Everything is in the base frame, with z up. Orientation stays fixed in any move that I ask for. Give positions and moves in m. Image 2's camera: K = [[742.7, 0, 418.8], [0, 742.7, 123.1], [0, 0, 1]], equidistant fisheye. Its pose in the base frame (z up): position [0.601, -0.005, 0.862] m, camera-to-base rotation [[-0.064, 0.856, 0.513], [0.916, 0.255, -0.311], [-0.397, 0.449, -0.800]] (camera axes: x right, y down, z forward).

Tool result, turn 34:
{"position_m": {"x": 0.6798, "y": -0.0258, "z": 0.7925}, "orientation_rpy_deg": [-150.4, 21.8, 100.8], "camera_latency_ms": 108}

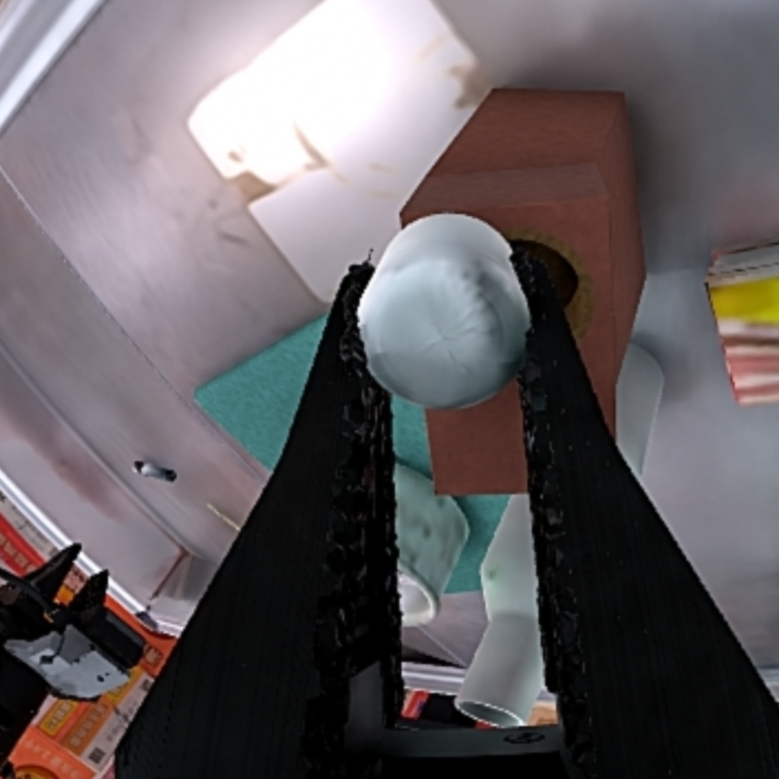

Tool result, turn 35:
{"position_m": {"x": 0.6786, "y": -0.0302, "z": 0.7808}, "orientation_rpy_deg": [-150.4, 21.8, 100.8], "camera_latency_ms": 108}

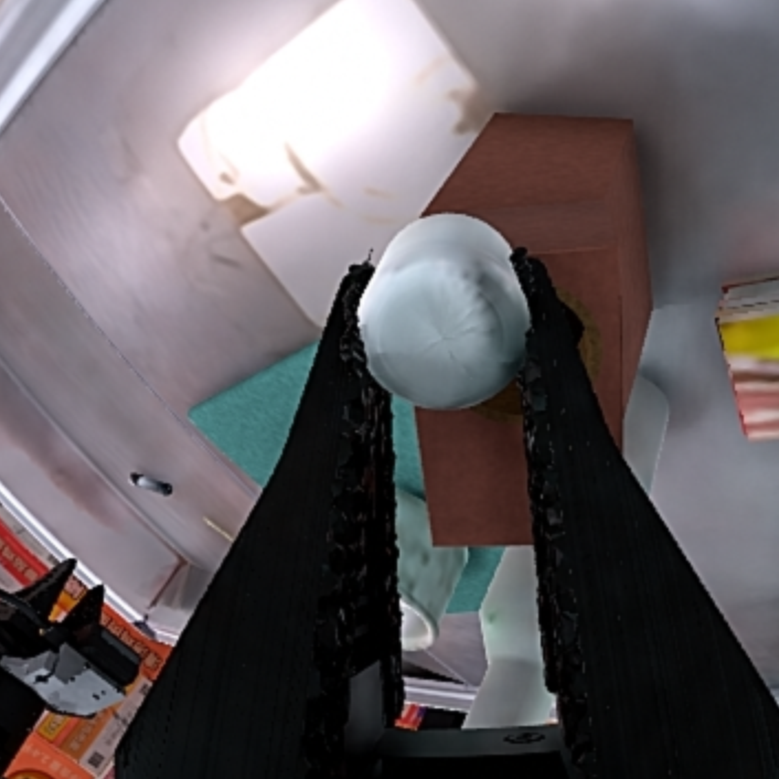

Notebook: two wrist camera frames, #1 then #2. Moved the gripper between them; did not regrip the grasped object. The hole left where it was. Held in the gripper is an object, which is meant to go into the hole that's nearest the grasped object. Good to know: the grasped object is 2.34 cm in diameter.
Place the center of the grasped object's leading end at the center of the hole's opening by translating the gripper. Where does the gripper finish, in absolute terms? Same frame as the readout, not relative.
{"x": 0.6946, "y": -0.0167, "z": 0.7763}
